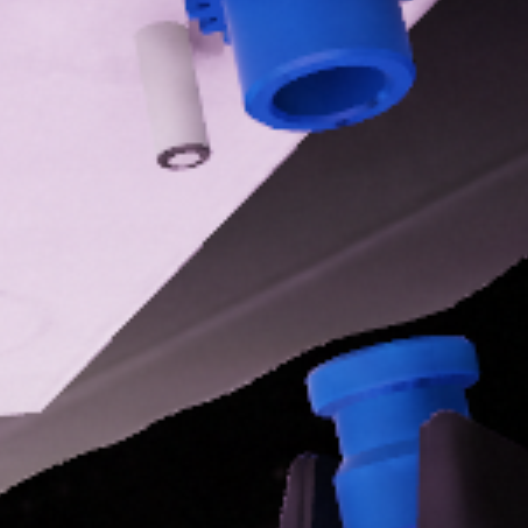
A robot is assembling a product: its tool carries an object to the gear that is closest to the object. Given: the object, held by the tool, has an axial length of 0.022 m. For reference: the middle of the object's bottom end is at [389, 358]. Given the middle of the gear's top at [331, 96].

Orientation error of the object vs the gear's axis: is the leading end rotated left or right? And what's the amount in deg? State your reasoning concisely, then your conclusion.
Leading end at [389, 358]
10 mm back along its center line: [413, 473]
If it were straight, that would be at [413, 473]
The difference has a component of 0.5 px right
At about 11.93 px/mm, that's 0.5 / 11.93 = 0.0 mm
Its back end leans asin(0.0 / 10) = 0° that way
So: 0°
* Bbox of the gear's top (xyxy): [244, 53, 417, 134]
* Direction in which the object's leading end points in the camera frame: [-0.21, -0.97, 0.14]
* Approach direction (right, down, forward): [-0.20, -0.97, 0.16]
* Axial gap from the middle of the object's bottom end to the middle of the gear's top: 23.4 mm
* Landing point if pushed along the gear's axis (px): [335, 103]
